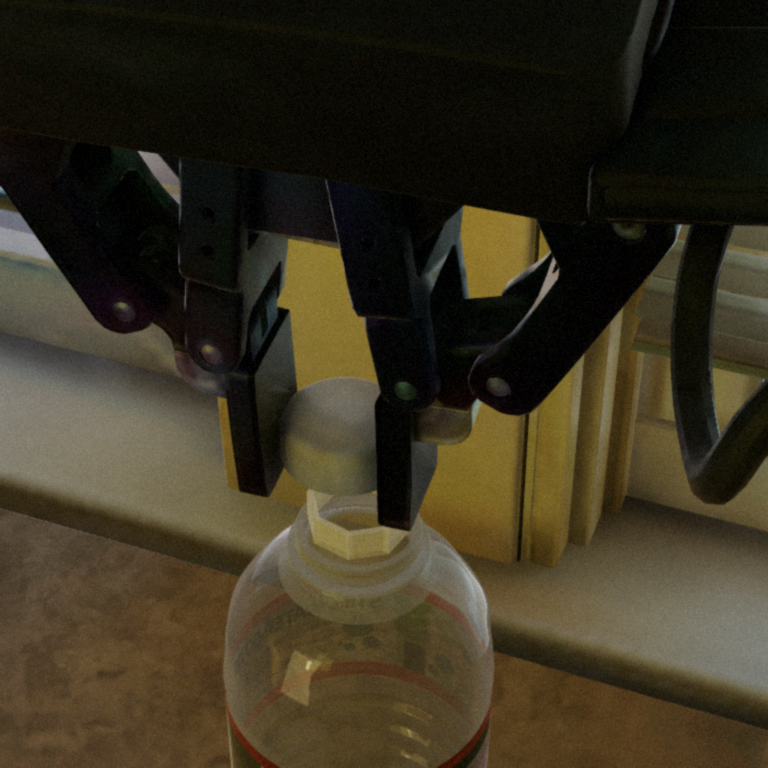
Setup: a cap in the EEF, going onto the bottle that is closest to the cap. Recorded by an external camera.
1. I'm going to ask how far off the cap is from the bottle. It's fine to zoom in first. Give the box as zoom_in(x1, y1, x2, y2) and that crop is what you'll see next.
zoom_in(180, 300, 440, 560)
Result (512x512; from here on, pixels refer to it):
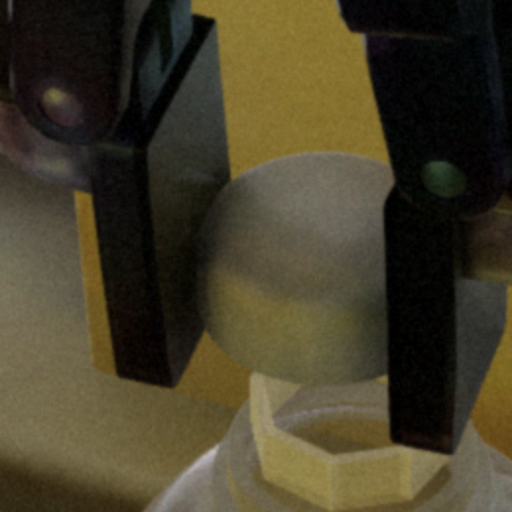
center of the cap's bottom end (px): (325, 299)
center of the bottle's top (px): (351, 390)
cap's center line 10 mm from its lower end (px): (325, 231)
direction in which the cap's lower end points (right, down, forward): [-0.01, 0.77, 0.64]
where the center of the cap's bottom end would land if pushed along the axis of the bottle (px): (325, 337)
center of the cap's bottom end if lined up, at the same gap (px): (351, 353)
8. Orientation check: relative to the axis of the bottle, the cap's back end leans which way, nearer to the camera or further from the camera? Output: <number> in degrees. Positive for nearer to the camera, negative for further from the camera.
0
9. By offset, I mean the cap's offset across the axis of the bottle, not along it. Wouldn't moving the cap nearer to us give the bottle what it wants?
Yes
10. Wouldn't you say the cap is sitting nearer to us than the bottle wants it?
No
